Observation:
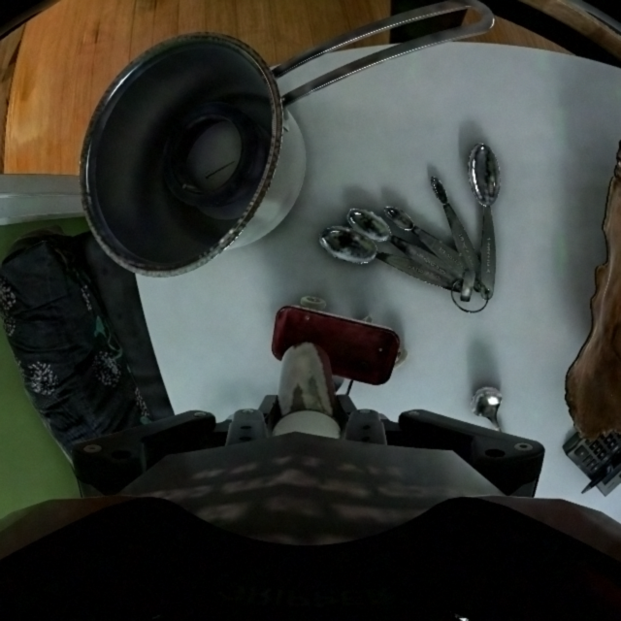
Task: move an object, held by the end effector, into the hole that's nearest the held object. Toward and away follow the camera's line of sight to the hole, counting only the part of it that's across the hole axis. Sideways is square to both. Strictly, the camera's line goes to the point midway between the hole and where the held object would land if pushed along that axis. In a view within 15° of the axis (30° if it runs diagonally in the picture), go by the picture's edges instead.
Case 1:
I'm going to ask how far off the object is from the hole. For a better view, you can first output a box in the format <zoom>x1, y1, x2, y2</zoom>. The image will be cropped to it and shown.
<zoom>160, 190, 460, 490</zoom>
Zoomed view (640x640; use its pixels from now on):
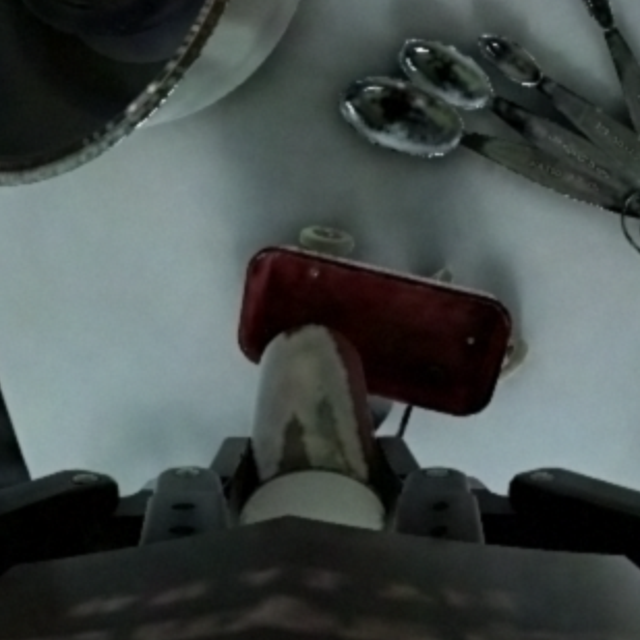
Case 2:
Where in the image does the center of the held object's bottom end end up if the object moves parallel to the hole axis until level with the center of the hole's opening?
(332,332)
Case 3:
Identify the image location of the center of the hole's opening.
(369,335)
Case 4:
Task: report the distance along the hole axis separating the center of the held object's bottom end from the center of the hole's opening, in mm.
34.2
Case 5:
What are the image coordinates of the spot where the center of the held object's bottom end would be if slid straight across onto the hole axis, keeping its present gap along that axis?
(353,376)
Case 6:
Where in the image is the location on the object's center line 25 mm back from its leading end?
(311,408)
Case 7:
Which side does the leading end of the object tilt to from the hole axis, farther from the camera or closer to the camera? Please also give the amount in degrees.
6° farther
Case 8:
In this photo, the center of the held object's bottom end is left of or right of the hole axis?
Left
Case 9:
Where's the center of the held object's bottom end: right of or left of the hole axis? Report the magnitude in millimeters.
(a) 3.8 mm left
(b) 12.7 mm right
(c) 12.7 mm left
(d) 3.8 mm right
c
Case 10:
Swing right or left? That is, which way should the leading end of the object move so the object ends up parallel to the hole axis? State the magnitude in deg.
13° right
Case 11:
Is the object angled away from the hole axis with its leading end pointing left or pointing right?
Left
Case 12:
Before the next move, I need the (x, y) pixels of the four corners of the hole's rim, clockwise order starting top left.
(254,247), (513,309), (480,418), (238,356)
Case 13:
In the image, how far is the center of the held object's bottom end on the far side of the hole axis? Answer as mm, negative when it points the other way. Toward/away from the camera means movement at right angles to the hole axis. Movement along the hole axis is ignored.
+5.3
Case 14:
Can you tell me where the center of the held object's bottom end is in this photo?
(310,372)
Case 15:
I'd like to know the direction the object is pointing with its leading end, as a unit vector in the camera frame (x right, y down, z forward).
[-0.02, -0.26, 0.97]
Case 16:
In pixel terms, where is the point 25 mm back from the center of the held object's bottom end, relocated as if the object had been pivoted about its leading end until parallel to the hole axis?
(290,408)
